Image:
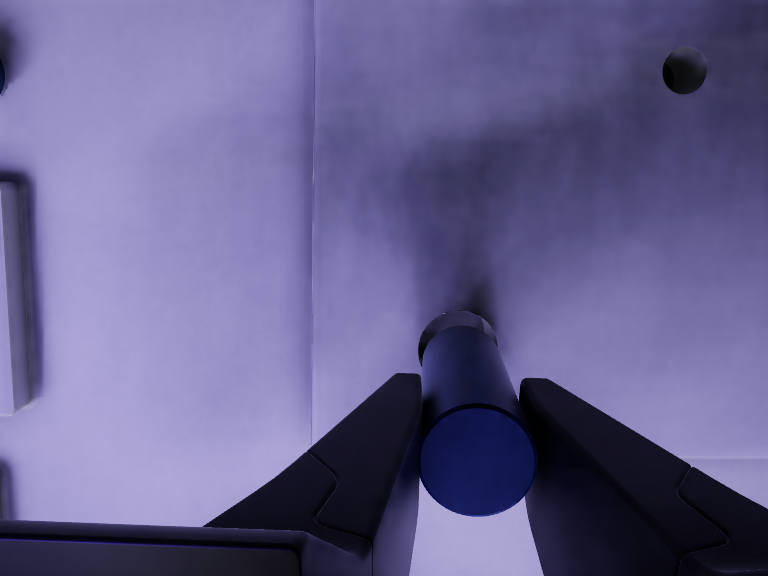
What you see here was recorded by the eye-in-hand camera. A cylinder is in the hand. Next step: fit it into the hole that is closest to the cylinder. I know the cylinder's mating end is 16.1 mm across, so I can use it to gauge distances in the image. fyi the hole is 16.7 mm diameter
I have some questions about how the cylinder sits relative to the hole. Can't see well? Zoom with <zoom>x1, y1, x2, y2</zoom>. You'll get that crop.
<zoom>370, 230, 630, 490</zoom>
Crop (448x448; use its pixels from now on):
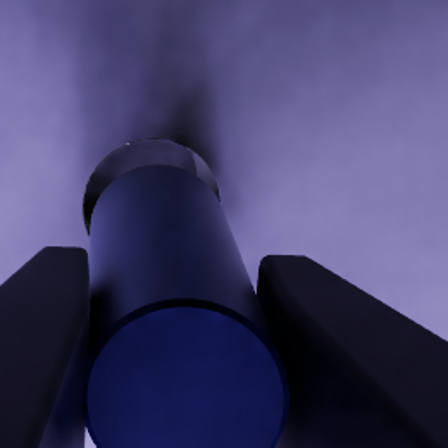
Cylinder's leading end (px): (157, 229)
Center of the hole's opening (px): (151, 206)
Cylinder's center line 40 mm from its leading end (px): (178, 354)
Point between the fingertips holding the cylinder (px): (153, 304)
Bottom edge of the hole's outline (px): (150, 273)
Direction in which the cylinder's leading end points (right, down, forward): [0.07, -0.16, 0.99]
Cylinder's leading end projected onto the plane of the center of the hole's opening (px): (151, 219)
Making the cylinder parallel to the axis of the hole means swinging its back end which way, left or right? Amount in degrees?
Right, 6.8°
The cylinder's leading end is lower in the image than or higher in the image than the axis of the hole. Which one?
Lower
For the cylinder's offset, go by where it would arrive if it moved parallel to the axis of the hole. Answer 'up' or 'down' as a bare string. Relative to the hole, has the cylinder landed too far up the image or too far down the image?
down
